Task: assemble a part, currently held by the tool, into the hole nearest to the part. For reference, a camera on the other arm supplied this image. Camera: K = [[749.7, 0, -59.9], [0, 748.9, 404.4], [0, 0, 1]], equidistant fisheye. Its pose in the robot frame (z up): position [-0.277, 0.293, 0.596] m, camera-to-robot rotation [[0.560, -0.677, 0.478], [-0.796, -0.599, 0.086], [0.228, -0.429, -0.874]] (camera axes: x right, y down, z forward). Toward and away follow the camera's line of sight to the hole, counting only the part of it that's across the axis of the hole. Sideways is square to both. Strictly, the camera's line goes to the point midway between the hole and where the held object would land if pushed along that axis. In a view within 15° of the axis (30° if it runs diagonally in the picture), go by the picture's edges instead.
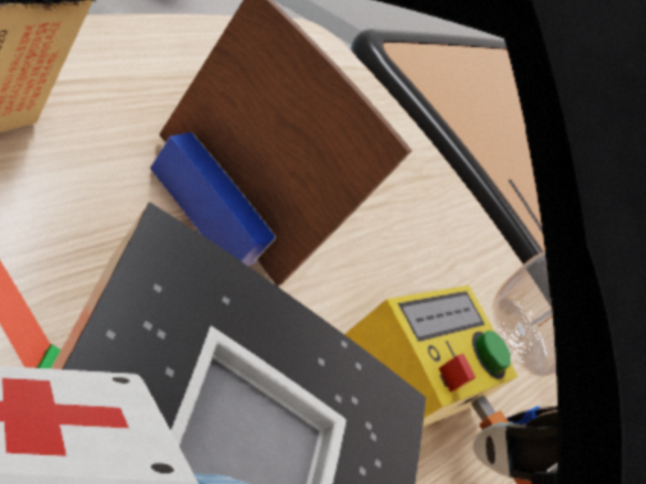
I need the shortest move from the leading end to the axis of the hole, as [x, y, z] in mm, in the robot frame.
[-5.7, 4.2, -2.5]

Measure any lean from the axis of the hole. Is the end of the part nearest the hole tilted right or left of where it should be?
left

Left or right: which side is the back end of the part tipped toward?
Right

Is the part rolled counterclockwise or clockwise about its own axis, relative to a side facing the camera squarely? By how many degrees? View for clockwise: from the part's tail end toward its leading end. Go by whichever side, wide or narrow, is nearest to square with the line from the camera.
Unclear from this view: probably between 23 degrees counterclockwise and 61 degrees counterclockwise. A closer look or another angle would help.

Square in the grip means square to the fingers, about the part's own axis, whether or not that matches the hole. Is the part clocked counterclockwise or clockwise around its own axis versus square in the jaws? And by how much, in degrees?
Hard to tell from this view: somewhere between 8 degrees clockwise and 30 degrees counterclockwise. I'd look again from closer, or from another side.

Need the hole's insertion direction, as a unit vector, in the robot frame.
[0.60, 0.80, 0.00]

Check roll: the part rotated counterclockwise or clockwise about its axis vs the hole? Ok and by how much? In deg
Hard to tell from this view: somewhere between 7 degrees clockwise and 30 degrees counterclockwise. A closer look or another angle would help.

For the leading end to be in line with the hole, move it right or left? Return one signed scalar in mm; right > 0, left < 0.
-5.8

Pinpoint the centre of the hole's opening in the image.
(468, 400)

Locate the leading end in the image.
(477, 399)

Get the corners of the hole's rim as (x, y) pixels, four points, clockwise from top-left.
(458, 405), (466, 400), (477, 396), (469, 401)

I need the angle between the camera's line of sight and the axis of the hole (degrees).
85

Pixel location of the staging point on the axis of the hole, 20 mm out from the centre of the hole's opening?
(481, 430)

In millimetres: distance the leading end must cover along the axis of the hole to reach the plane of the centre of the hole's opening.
1.4 mm

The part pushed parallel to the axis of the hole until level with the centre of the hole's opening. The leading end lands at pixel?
(476, 397)

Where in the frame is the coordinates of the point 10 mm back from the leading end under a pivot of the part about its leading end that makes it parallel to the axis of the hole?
(483, 413)
